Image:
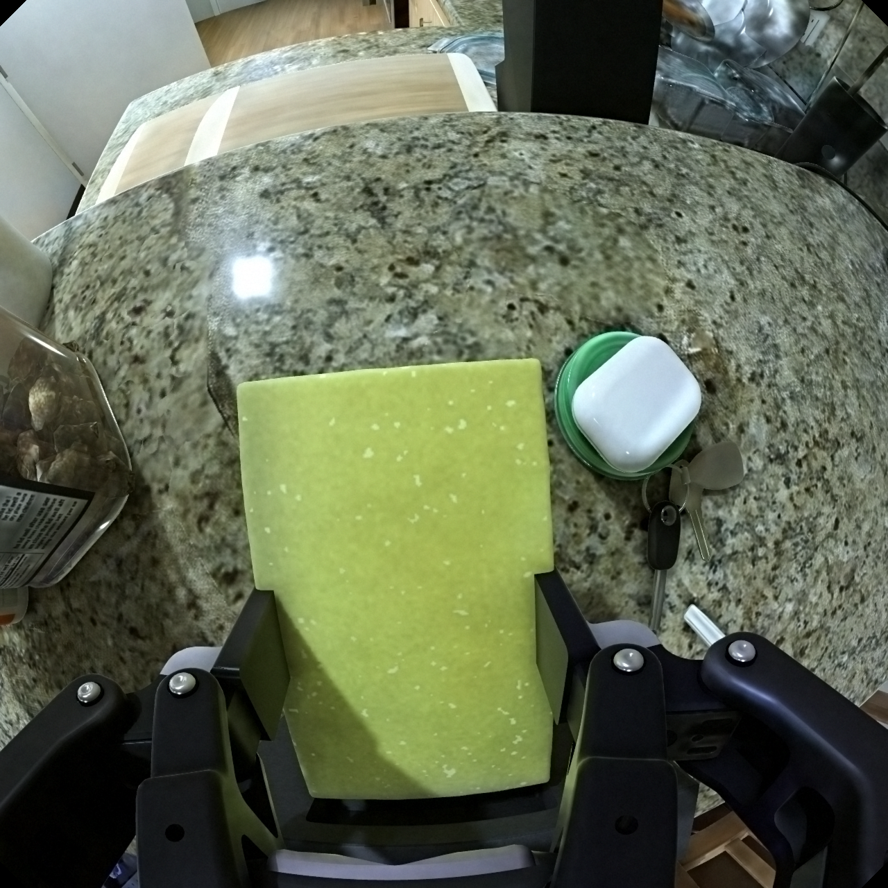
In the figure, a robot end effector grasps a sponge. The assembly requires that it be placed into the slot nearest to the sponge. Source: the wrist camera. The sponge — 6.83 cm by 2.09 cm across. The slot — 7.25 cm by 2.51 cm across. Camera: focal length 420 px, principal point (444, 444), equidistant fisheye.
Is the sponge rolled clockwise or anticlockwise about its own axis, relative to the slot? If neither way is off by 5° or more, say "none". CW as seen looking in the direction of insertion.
none
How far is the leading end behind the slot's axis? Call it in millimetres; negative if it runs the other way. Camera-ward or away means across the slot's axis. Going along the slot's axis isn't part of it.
0
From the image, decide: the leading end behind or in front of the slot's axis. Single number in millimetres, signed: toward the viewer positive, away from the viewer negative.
0
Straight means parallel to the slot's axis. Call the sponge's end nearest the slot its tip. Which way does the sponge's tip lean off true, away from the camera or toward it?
Away
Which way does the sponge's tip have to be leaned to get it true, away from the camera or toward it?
Toward
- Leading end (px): (428, 777)
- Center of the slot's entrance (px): (430, 800)
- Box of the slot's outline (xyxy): [303, 766, 560, 821]
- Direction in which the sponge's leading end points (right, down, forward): [0.08, 1.00, 0.00]
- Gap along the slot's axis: 9 mm
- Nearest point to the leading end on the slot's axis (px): (427, 778)
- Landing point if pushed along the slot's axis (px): (431, 800)
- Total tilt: 11°
